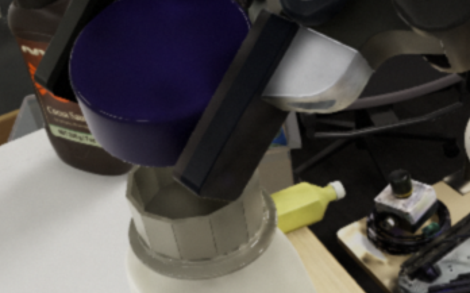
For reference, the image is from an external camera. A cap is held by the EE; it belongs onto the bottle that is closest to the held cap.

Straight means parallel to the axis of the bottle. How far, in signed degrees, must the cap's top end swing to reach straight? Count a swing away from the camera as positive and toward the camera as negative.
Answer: +18.4°
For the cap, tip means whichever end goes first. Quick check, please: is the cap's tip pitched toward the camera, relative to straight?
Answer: No
